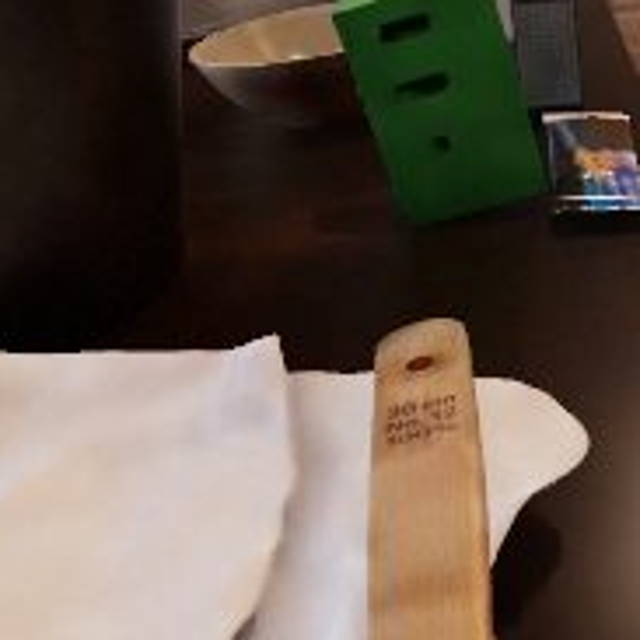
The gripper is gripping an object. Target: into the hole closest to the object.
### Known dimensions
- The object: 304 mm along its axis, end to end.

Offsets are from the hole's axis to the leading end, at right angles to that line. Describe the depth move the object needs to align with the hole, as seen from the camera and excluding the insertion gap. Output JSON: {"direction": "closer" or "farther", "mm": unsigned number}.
{"direction": "closer", "mm": 3}

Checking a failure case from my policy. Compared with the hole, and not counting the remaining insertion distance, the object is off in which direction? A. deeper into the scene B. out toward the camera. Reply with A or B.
A

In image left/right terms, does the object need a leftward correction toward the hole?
No

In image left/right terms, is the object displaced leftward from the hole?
Yes

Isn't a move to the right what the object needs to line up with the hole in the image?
Yes

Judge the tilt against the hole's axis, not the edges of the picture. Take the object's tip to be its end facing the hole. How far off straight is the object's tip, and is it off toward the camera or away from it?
4°, away from the camera

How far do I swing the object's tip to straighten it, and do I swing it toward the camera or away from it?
4°, toward the camera

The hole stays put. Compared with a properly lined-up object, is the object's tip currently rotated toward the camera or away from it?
The tip is rotated 4° away from the camera.
